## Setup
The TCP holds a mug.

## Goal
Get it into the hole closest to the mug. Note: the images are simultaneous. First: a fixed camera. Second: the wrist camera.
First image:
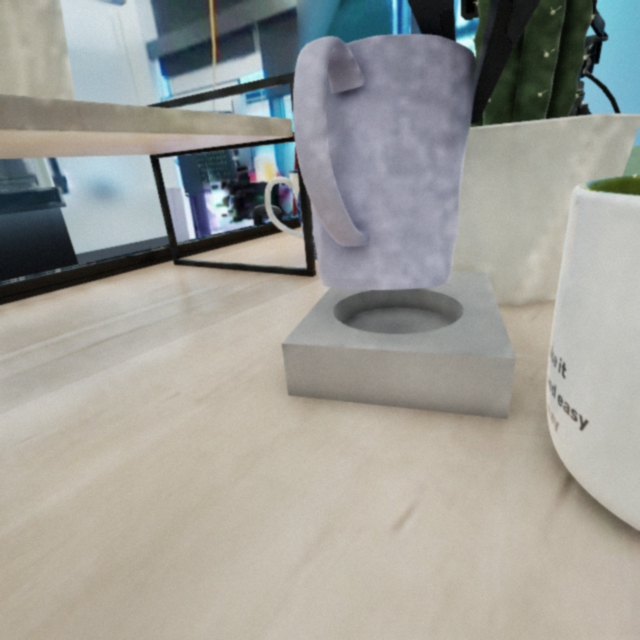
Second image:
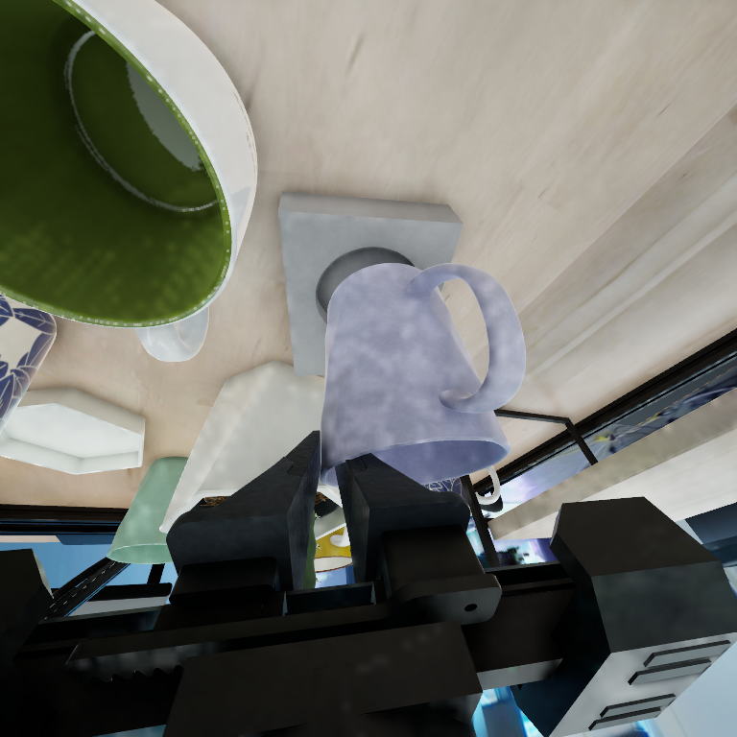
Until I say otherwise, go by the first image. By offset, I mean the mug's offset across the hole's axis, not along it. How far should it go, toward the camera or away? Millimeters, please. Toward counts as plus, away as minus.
-4.7 mm

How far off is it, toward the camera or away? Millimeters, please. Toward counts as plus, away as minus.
+4.7 mm

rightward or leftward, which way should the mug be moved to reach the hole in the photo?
rightward

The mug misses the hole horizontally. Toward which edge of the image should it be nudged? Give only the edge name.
right

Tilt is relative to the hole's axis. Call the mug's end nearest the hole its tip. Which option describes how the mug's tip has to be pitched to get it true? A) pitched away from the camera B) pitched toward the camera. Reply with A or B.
A

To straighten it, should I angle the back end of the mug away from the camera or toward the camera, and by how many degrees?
Toward the camera, 11 degrees

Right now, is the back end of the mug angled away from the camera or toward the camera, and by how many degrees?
Away from the camera, 11 degrees
